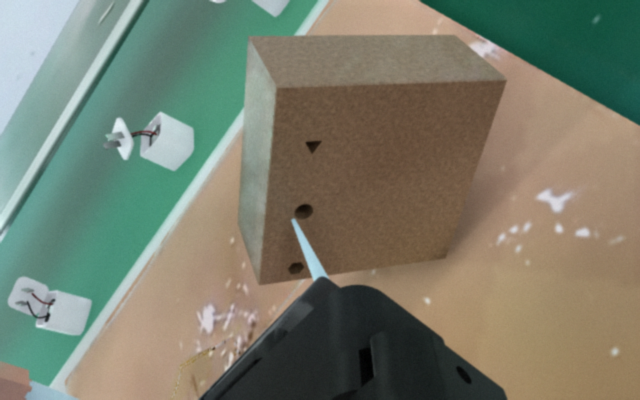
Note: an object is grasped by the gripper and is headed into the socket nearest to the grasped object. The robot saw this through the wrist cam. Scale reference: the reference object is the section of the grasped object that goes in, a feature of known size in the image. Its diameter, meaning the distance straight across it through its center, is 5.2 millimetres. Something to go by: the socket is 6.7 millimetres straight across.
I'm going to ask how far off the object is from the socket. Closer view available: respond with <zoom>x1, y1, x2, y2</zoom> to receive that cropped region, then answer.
<zoom>230, 190, 350, 310</zoom>
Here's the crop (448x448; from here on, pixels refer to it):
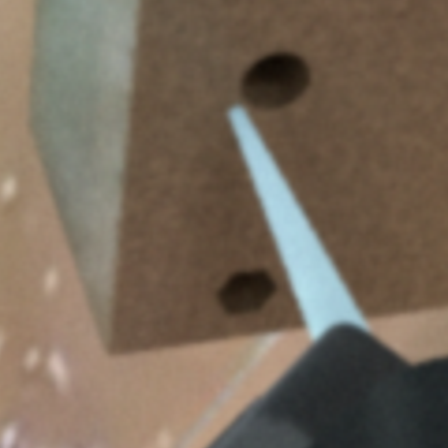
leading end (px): (236, 111)
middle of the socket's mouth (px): (275, 81)
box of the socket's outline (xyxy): [240, 52, 310, 110]
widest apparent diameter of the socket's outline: 73 px
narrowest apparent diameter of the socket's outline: 53 px
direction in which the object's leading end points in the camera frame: [-0.35, -0.66, 0.67]
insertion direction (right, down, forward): [-0.31, -0.60, 0.73]
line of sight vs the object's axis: 48.8°
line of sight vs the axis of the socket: 43.2°
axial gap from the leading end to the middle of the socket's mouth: 1.1 mm
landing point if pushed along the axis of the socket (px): (233, 104)

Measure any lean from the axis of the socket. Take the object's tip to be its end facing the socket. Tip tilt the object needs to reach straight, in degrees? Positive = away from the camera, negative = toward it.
+5.3°
